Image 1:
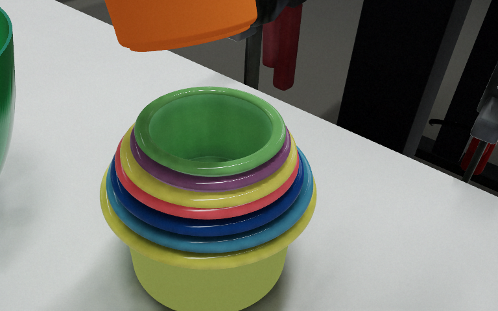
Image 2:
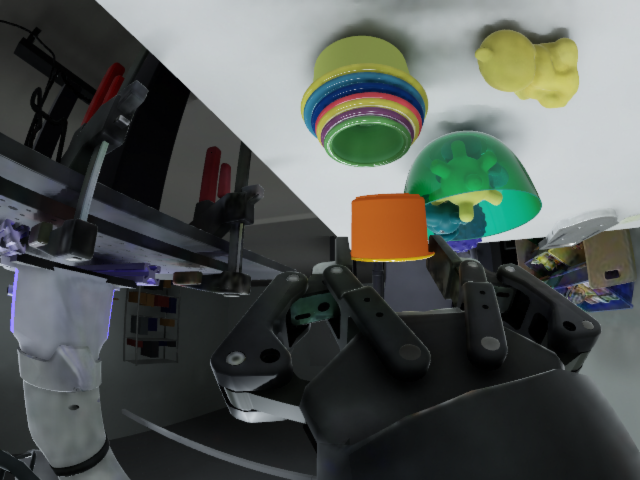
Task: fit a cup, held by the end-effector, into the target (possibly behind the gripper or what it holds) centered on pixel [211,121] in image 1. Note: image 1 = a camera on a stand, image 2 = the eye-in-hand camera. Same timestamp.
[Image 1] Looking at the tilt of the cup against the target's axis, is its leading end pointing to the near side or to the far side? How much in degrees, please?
16° to the near side

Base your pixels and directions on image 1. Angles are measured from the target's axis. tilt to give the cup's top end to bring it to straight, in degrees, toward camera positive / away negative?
+16°

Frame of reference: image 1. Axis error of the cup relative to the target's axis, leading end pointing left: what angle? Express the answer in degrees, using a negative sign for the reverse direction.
-11

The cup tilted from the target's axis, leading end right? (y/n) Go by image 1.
yes

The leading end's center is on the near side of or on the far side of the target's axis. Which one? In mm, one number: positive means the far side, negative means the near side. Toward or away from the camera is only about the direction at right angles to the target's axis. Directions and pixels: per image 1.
-6.4

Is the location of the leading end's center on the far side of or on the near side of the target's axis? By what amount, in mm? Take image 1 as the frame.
6.4 mm to the near side
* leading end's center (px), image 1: (190, 36)
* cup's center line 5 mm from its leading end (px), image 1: (186, 20)
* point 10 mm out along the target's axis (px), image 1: (211, 97)
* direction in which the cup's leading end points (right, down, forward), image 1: [0.16, 0.90, 0.40]
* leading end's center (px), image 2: (387, 196)
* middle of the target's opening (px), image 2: (368, 146)
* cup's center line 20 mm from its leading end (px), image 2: (389, 231)
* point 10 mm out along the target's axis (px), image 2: (369, 160)
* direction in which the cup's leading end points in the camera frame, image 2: [-0.04, -1.00, -0.06]
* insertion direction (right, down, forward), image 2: [0.01, -0.96, 0.27]
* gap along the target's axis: 35.1 mm
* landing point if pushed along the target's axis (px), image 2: (382, 145)
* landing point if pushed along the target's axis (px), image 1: (192, 131)

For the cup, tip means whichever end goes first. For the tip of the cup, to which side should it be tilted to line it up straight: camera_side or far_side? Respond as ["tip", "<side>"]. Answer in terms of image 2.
["tip", "far_side"]

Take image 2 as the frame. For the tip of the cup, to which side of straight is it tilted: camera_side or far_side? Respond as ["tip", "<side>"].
["tip", "camera_side"]
